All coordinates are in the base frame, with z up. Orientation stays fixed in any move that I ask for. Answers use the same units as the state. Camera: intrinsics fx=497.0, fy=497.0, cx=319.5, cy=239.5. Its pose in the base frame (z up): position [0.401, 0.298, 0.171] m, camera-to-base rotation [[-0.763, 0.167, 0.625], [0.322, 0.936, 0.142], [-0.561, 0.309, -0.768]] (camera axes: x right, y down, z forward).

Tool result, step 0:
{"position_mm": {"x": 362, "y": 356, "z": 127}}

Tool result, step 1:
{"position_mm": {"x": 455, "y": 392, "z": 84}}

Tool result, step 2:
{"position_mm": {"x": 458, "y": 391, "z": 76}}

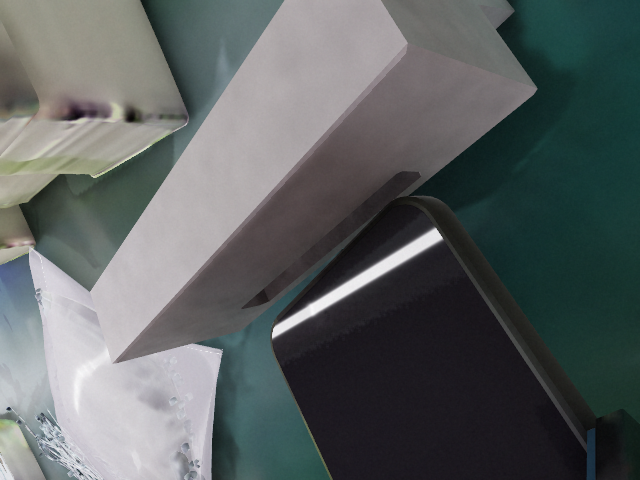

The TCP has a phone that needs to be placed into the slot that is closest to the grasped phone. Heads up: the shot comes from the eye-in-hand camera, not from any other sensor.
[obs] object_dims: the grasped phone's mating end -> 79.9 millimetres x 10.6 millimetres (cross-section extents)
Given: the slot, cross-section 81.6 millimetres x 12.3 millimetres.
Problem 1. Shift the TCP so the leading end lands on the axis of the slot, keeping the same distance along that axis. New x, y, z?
{"x": 461, "y": 392, "z": 76}

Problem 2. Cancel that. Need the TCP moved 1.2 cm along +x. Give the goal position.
{"x": 470, "y": 391, "z": 76}
